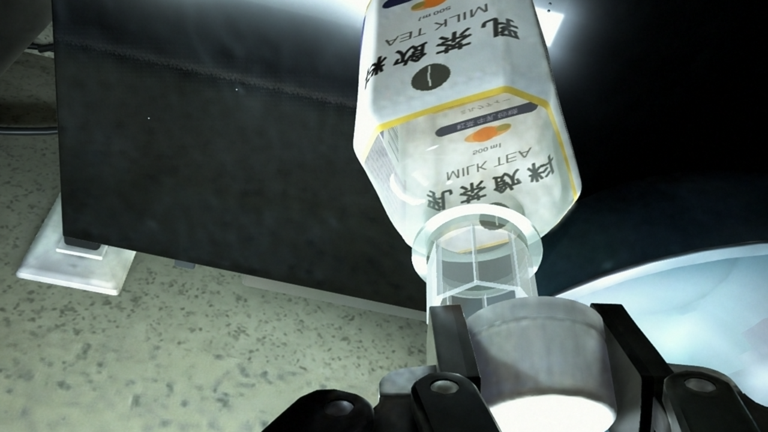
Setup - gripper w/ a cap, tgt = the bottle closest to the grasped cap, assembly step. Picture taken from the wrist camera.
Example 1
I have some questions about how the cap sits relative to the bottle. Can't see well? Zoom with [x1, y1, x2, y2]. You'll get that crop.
[310, 52, 690, 432]
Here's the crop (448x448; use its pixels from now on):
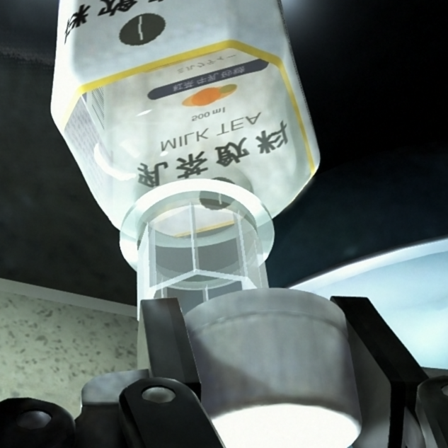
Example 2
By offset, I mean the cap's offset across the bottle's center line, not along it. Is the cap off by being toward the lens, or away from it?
Toward the lens, 2.6 mm.
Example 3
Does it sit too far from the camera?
No.
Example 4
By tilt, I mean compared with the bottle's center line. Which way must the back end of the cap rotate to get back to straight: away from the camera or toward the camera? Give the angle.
Toward the camera, 12°
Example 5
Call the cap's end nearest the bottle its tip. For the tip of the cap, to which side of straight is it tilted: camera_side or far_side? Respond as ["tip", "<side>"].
["tip", "camera_side"]
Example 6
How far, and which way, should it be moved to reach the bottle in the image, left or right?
10.4 mm left
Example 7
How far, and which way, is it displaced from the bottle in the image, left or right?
10.4 mm right
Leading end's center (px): (259, 326)
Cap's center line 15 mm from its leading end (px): (268, 402)
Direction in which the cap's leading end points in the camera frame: [0.01, -0.82, 0.58]
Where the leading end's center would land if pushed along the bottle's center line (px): (255, 300)
